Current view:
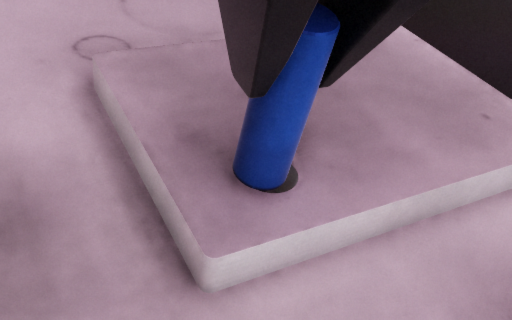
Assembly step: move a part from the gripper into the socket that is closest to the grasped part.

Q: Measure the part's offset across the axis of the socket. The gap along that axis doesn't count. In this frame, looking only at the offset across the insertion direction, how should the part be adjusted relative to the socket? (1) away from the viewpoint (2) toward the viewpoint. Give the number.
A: 1
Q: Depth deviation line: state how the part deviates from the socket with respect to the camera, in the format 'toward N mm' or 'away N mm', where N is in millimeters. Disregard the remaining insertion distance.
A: toward 2.8 mm
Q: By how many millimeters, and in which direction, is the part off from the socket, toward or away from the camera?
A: 2.8 mm toward the camera
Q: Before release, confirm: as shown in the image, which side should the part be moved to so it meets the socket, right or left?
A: Right
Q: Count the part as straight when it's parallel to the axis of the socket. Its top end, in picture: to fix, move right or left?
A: left
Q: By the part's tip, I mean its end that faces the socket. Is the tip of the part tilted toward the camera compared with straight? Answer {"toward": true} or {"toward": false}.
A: {"toward": false}
